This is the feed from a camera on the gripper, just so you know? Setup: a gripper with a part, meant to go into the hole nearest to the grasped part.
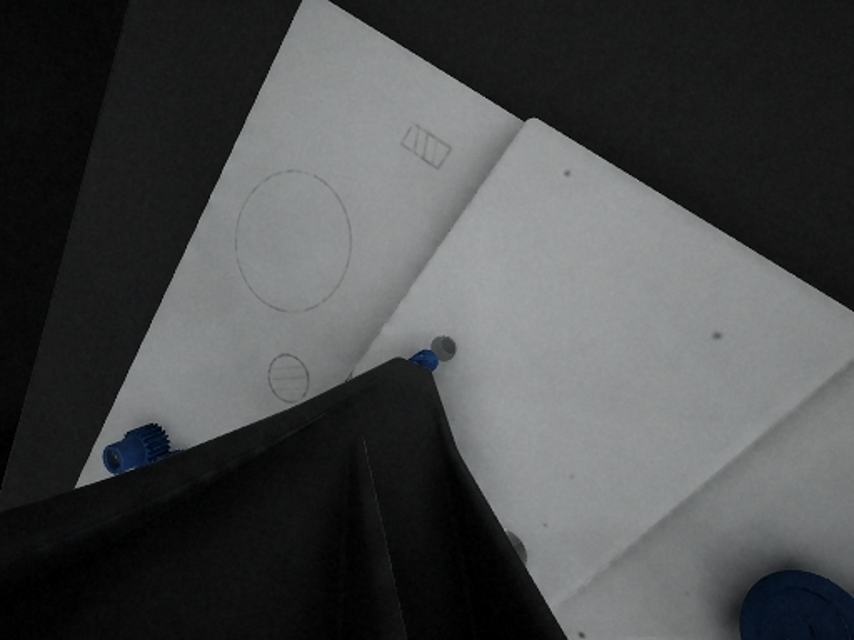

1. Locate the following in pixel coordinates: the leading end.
[427, 360]

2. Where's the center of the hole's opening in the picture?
[443, 348]

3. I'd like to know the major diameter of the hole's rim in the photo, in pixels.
26 px

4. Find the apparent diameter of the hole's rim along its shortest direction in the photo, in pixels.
25 px

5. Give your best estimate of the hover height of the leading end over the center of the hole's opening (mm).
2.6 mm

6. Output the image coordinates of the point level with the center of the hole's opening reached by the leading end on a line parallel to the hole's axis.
[429, 358]

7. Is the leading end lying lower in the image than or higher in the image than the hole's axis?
lower

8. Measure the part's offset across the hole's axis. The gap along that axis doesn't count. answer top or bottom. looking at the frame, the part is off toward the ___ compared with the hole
bottom

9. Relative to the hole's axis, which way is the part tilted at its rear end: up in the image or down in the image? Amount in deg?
Can't tell exactly from this view: probably between 2° up and 28° down. I'd look again from closer, or from another side.

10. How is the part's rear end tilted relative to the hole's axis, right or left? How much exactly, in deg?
Hard to tell from this view: somewhere between 21° left and 9° right. A closer look or another angle would help.

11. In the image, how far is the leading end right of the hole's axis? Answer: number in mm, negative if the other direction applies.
-4.9

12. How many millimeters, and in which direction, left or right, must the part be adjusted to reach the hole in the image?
4.9 mm, right
